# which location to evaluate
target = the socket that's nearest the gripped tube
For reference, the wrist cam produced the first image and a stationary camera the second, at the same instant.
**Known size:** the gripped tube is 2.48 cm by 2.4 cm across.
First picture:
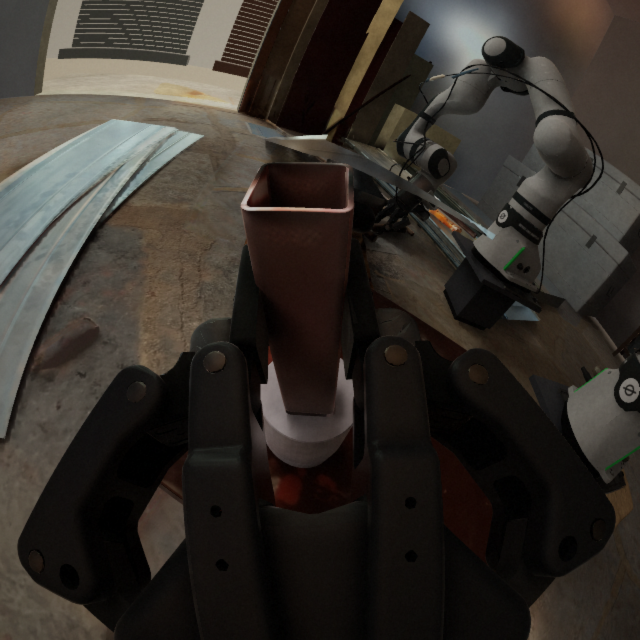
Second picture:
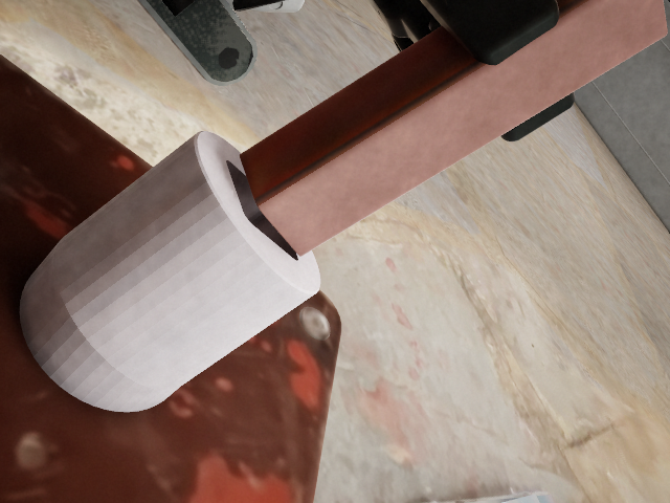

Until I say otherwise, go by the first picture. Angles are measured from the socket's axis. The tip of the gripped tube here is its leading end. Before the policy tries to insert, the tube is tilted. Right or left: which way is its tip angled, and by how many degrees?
Right, 6 degrees
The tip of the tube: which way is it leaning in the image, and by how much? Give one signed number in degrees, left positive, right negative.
-6°
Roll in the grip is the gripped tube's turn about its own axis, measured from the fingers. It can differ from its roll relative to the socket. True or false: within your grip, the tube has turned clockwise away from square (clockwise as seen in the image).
True
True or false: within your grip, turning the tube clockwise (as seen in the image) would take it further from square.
True
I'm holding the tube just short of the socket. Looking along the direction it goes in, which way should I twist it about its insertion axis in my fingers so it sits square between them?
Counterclockwise
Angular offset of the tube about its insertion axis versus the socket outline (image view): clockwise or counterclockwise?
clockwise
